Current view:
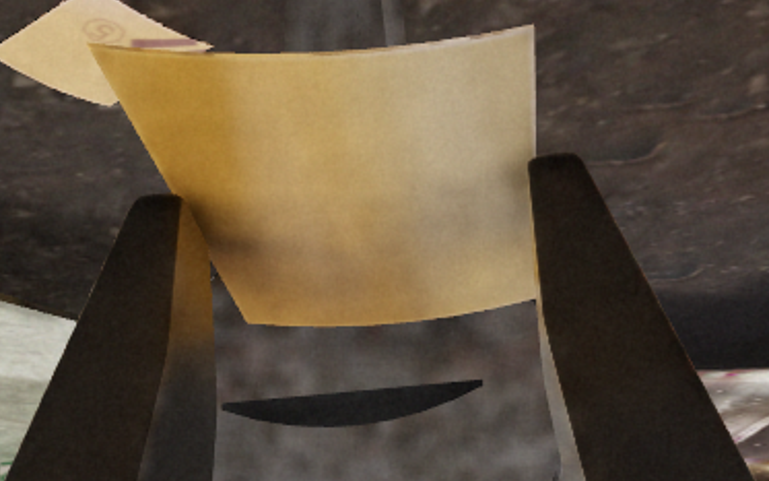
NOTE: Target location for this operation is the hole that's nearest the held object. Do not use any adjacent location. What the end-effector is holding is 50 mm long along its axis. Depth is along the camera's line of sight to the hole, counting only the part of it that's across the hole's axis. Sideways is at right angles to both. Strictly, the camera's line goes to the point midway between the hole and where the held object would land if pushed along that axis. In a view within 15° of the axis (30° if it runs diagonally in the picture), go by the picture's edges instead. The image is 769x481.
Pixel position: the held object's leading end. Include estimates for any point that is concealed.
(392, 318)
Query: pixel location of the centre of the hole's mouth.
(350, 408)
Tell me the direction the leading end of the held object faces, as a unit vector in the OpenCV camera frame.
[0.24, 0.37, 0.90]
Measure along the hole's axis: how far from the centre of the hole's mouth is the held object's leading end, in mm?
32 mm
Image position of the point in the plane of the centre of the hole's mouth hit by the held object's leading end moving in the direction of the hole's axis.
(433, 415)
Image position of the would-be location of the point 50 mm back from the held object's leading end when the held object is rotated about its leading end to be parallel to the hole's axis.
(275, 46)
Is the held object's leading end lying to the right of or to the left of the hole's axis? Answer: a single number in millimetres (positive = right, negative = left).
+8
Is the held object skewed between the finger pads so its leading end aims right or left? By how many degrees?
Right, 3°
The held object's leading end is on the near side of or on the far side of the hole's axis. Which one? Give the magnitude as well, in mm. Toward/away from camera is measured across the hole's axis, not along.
Near side, 5 mm
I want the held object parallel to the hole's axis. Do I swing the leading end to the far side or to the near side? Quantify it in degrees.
Far side, 1°
